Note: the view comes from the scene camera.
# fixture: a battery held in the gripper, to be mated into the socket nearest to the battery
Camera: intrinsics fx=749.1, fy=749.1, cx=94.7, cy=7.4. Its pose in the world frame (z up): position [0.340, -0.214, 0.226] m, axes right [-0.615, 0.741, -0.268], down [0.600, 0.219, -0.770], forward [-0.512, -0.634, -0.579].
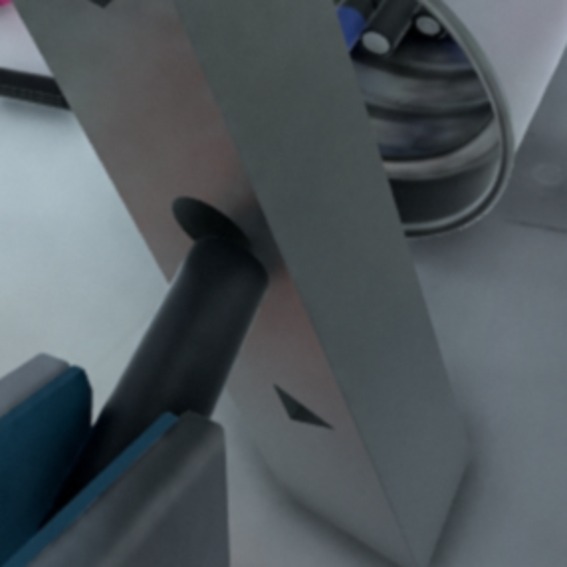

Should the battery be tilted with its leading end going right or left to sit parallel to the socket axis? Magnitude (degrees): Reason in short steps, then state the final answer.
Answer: Leading end at x=233, y=257
20 mm back along its center line: x=183, y=360
If it were straight, that would be at x=168, y=356
The difference has a component of 13.6 px right
At about 6.85 px/mm, that's 13.6 / 6.85 = 2.0 mm
Its rear end leans asin(2.0 / 20) = 6° that way, so its leading end points left
=> right, 6 degrees
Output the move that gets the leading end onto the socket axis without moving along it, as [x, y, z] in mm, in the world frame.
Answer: [0.0, -3.8, 4.3]
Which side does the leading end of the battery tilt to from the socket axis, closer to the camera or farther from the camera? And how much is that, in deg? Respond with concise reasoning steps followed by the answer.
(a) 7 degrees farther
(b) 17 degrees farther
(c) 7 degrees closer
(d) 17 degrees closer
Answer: Leading end at x=233, y=257
20 mm back along its center line: x=183, y=360
If it were straight, that would be at x=168, y=356
The difference has a component of 4.7 px closer to the camera
At about 1.83 px/mm, that's 4.7 / 1.83 = 2.6 mm
Its rear end leans asin(2.6 / 20) = 7° that way, so its leading end points farther from the camera
=> a
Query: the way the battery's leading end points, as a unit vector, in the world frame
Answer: [-0.98, -0.16, -0.07]
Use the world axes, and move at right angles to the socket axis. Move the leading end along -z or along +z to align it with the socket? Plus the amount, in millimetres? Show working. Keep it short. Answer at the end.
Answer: Move right ≈ -5.4 mm, along [-0.01, 0.89, -0.45]
Move farther from the camera ≈ -2.1 mm, along [0.00, -0.45, -0.89]
z: -5.4 × -0.45 + -2.1 × -0.89 = 4.3 mm
=> +z, 4.3 mm
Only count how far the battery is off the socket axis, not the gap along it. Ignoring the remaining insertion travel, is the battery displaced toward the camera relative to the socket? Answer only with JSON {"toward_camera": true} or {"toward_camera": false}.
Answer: {"toward_camera": false}
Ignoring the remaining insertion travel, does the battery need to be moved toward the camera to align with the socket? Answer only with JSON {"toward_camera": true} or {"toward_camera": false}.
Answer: {"toward_camera": true}
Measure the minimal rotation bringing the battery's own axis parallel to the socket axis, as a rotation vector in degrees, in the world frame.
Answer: [0, 4, -8]
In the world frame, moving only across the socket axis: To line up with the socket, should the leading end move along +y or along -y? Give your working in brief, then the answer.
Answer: Move right ≈ -5.4 mm, along [-0.01, 0.89, -0.45]
Move farther from the camera ≈ -2.1 mm, along [0.00, -0.45, -0.89]
y: -5.4 × 0.89 + -2.1 × -0.45 = -3.9 mm
=> -y
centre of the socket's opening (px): x=212, y=231
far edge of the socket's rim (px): x=201, y=247
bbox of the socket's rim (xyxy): [171, 196, 254, 265]
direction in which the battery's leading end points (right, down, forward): [0.51, -0.57, 0.65]
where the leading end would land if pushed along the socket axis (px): x=235, y=255
